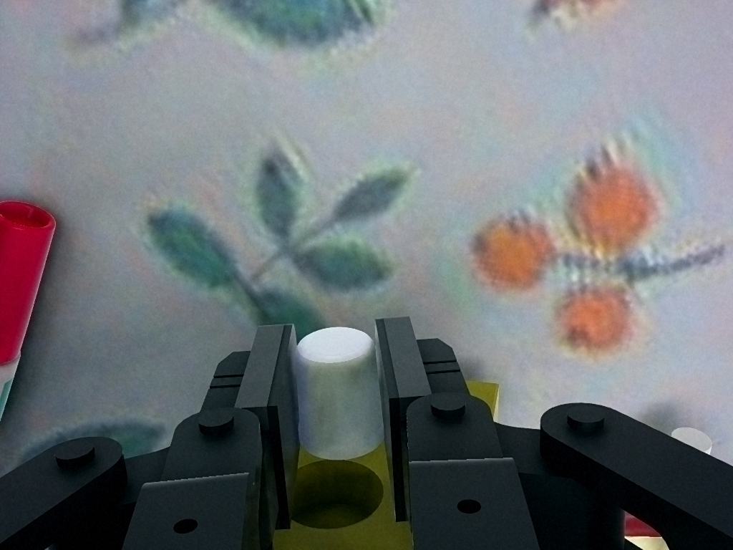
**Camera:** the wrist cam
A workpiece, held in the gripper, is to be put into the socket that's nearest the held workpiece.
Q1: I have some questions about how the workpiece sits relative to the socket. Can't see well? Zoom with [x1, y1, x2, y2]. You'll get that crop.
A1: [160, 210, 500, 550]
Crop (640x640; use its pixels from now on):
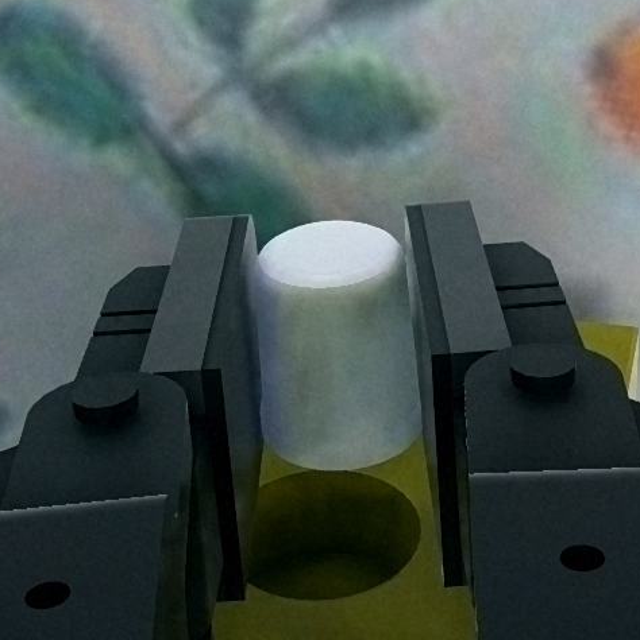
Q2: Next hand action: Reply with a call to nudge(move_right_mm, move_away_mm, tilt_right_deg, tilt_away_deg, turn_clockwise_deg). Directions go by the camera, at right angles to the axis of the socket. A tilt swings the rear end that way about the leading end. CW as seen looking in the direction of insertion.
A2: nudge(-2.9, 3.2, 2, -1, 0)
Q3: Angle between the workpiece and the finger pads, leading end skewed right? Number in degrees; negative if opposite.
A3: 0
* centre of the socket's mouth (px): [321, 530]
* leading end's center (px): [343, 422]
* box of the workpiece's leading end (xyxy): [262, 377, 424, 471]
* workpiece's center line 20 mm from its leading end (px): [328, 248]
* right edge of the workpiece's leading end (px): [424, 414]
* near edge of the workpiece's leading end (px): [346, 471]
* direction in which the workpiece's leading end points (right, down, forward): [0.06, 0.92, 0.39]
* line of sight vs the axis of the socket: 51°
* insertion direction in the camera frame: [0.03, 0.91, 0.40]
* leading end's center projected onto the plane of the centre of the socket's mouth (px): [349, 548]
